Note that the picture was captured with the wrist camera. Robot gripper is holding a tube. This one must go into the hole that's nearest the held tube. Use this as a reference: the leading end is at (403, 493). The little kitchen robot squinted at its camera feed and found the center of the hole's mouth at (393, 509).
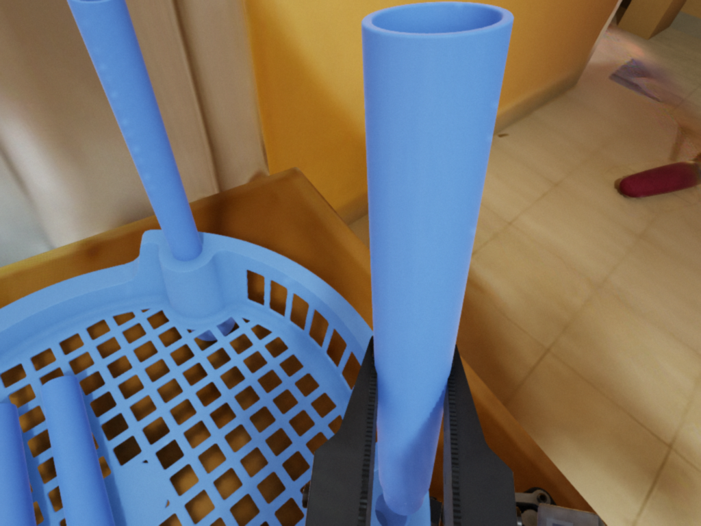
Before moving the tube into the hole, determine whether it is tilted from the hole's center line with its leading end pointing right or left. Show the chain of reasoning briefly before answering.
Leading end at (403, 493)
50 mm back along its center line: (406, 442)
If it were straight, that would be at (430, 469)
The difference has a component of 20.2 px left
At about 2.79 px/mm, that's 20.2 / 2.79 = 7.2 mm
Its rear end leans asin(7.2 / 50) = 8° that way, so its leading end points right
So: right
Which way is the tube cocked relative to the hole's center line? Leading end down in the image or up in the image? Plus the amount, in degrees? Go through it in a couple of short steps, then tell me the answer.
Leading end at (403, 493)
50 mm back along its center line: (406, 442)
If it were straight, that would be at (430, 469)
The difference has a component of 27.6 px up in the image
At about 3.07 px/mm, that's 27.6 / 3.07 = 9.0 mm
Its rear end leans asin(9.0 / 50) = 10° that way, so its leading end points down in the image
So: down, 10°
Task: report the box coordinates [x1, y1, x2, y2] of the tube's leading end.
[383, 472, 423, 516]
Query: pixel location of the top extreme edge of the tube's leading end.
(401, 472)
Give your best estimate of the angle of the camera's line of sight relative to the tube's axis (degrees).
19°
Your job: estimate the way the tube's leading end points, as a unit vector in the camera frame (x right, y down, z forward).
[0.06, 0.74, 0.67]
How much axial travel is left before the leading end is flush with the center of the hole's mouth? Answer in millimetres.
Unclear when looking along the axis: about 26 to 52 mm. A side view would settle it.
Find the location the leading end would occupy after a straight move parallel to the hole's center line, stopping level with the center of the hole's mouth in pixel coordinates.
(391, 504)
